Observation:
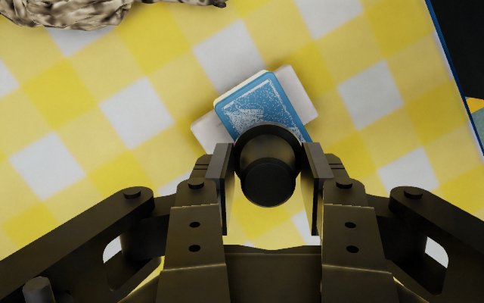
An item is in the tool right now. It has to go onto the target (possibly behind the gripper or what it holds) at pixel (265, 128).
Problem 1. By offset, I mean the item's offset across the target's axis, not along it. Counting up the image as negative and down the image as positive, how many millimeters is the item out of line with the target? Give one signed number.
+11 mm
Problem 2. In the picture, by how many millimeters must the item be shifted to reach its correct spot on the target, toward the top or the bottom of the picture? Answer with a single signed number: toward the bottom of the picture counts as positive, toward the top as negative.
-11 mm
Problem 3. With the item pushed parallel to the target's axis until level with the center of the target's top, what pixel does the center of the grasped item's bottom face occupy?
(265, 151)
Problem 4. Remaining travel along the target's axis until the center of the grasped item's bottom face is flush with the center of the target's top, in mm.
Can't tell exactly from nearly end-on: about 0 to 8 mm. A side view would settle it.
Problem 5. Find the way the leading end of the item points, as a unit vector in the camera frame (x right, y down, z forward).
[0.05, -0.33, 0.94]
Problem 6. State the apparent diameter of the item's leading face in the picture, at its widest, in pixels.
69 px
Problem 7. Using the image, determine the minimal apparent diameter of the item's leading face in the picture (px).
65 px
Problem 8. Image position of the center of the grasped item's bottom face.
(267, 154)
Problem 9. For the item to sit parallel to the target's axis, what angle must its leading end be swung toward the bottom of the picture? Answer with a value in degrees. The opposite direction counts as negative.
4.5
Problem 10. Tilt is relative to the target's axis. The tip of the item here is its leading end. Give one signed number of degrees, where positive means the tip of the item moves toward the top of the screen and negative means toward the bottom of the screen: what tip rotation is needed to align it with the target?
-4.5
